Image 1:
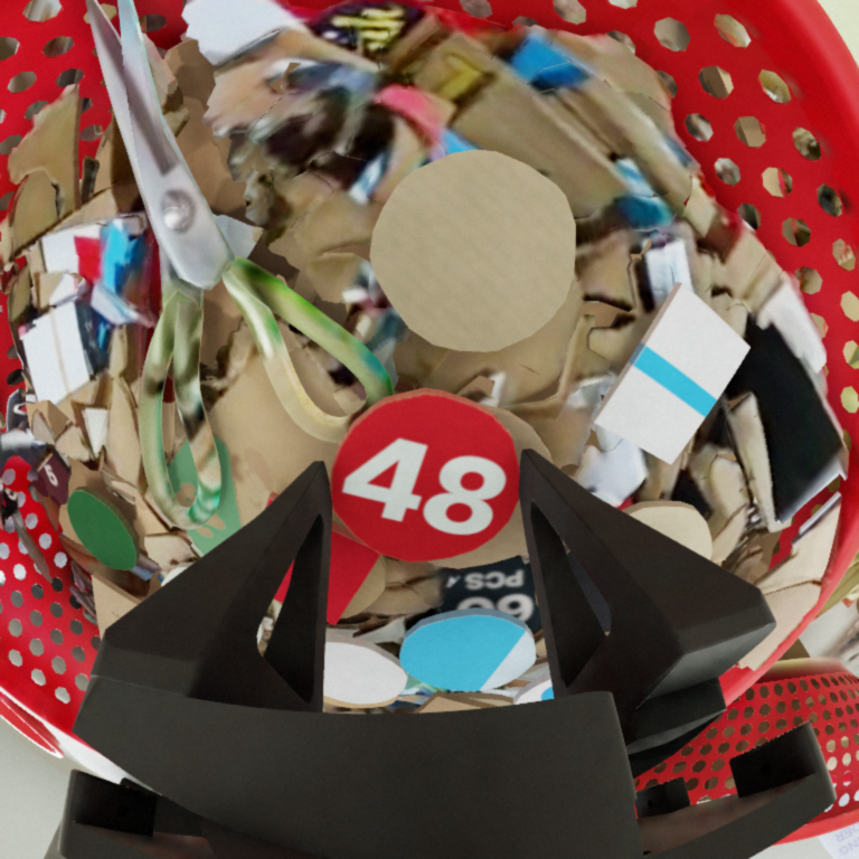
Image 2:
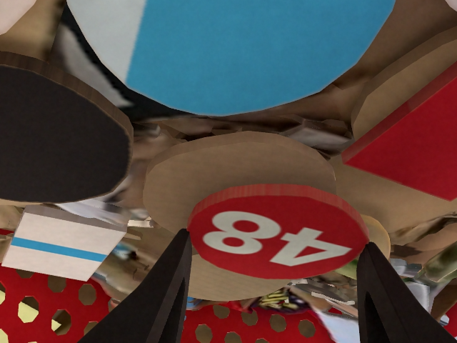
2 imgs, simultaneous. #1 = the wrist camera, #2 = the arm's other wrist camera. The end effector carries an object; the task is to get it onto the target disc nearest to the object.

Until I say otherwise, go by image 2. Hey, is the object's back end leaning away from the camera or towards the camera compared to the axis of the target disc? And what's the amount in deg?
Towards, 1 deg
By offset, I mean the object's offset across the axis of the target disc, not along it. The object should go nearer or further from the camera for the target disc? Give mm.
Nearer, 10.1 mm.
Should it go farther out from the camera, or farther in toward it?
Farther in toward the camera, 10.1 mm.
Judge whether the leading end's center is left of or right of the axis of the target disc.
Right
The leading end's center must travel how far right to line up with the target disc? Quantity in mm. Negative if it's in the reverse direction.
-11.6
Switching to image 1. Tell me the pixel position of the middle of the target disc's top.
(466, 496)
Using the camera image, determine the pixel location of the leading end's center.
(424, 481)
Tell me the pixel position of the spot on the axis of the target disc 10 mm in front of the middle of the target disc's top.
(467, 515)
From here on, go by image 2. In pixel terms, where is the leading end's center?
(276, 233)
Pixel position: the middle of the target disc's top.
(237, 202)
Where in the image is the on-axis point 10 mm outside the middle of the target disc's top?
(238, 231)
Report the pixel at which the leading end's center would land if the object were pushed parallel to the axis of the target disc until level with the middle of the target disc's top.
(275, 216)
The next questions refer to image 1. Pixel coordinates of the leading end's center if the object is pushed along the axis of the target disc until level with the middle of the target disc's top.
(425, 471)
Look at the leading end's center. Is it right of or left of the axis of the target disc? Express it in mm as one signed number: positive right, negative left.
-12.8
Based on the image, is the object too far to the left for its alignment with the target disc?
Yes
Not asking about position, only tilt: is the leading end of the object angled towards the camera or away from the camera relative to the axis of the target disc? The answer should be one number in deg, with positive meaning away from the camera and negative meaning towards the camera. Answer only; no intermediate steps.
0
